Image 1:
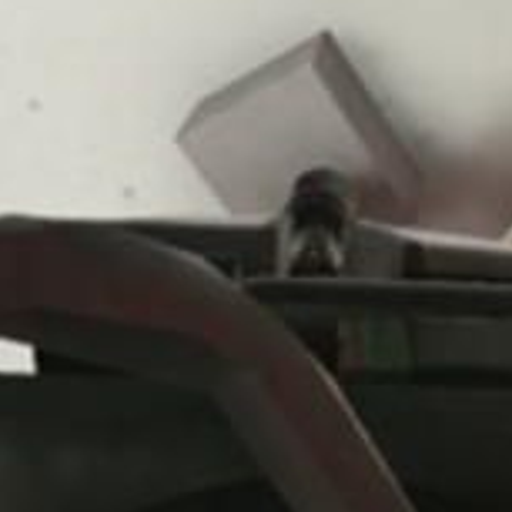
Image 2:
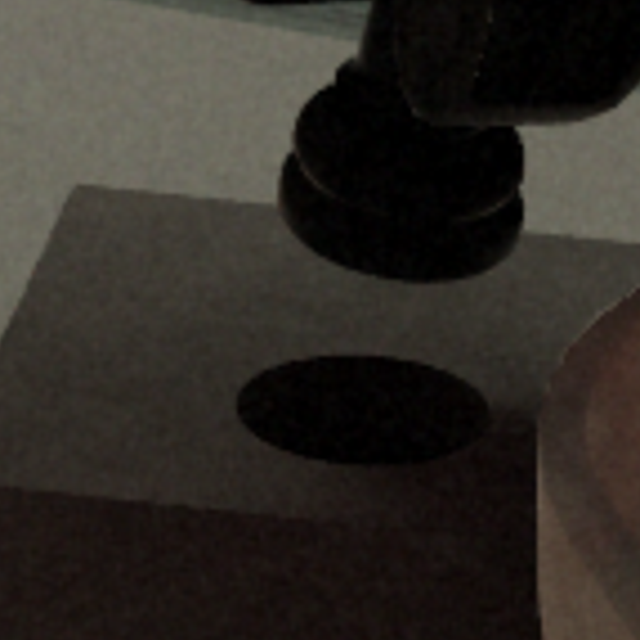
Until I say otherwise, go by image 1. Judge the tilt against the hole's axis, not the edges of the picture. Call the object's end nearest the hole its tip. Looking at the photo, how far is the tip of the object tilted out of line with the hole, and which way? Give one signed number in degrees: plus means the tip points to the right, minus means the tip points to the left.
-8°

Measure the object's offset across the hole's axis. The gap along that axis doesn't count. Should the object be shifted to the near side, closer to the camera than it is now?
No

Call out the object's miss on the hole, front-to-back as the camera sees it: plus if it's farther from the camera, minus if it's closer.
-2.0 mm
